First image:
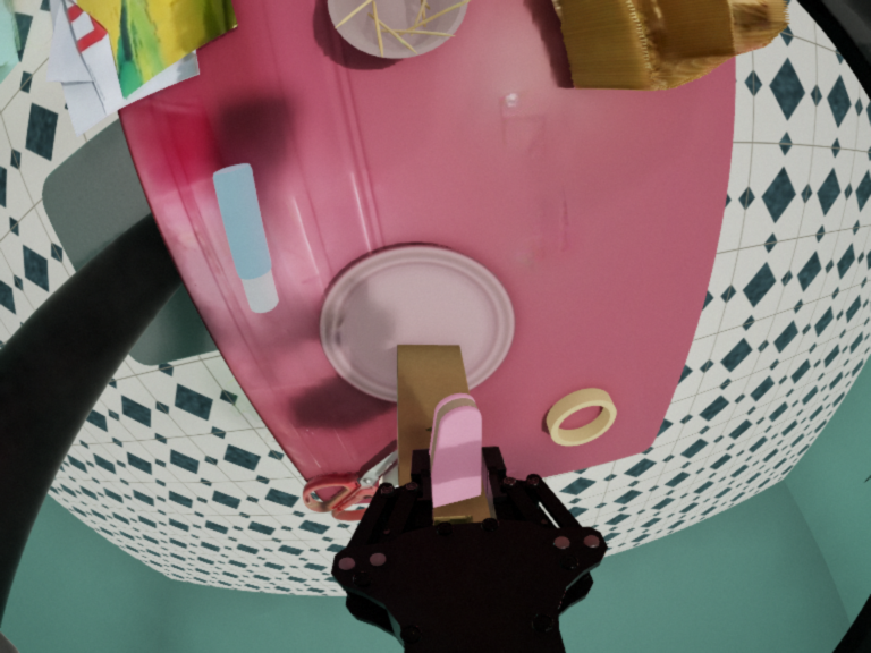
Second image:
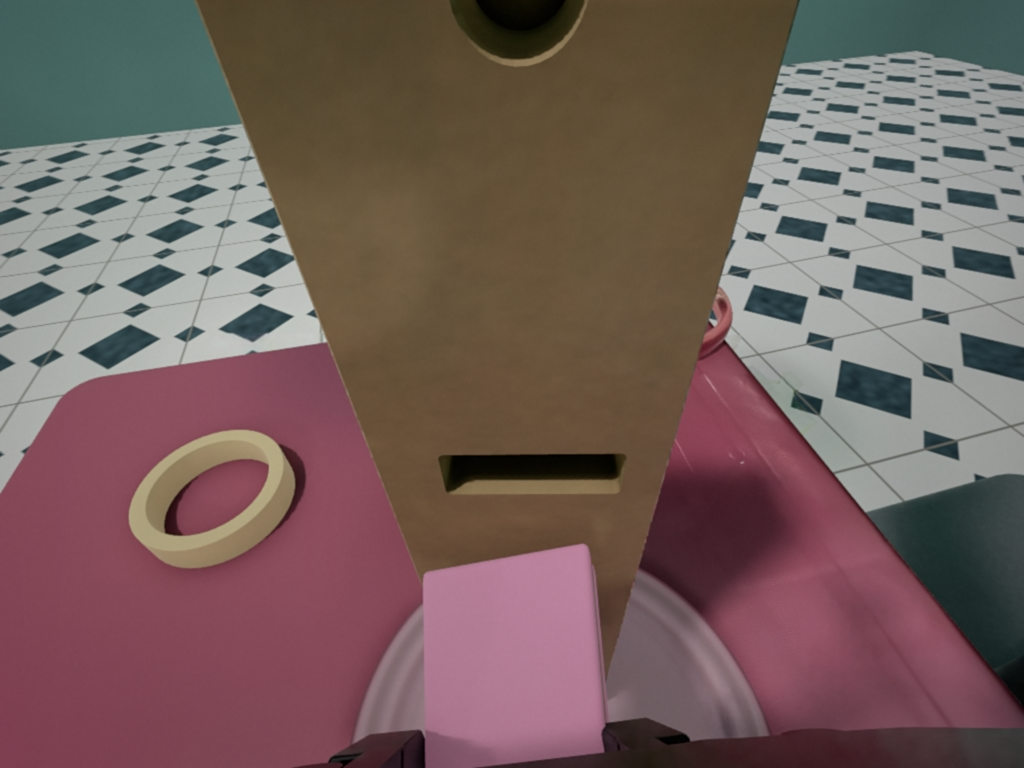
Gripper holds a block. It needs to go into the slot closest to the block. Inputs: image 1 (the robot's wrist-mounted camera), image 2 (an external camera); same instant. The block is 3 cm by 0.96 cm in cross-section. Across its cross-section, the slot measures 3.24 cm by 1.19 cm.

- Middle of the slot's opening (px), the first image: (444, 526)
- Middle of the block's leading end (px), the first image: (452, 495)
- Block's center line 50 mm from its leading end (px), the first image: (456, 445)
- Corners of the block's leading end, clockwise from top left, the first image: (422, 494), (475, 481), (481, 495), (427, 509)
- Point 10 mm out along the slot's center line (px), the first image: (446, 518)
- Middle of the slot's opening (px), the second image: (532, 475)
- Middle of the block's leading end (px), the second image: (509, 568)
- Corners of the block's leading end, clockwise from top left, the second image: (422, 568), (586, 540), (594, 567), (440, 592)
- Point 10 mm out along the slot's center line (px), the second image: (532, 525)
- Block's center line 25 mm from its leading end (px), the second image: (516, 730)
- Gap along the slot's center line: 10.5 mm
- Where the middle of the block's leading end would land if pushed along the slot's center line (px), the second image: (511, 516)
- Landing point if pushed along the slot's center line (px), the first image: (449, 503)

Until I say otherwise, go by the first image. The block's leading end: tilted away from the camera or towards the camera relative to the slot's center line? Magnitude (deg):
Away, 3 degrees

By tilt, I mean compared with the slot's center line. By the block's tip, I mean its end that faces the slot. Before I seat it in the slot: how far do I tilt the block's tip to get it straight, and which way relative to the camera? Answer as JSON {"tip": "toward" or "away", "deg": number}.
{"tip": "toward", "deg": 3}

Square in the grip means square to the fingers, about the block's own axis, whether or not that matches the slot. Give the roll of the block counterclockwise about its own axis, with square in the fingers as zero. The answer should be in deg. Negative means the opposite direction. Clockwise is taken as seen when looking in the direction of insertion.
13

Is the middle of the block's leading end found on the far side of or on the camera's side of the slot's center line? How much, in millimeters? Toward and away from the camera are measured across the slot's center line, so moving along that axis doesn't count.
Far side, 14.6 mm

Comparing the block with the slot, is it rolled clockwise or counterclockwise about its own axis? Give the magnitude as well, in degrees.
Counterclockwise, 11 degrees

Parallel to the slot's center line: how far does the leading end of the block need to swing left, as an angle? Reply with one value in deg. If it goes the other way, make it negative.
3

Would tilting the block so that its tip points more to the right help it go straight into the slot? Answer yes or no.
no
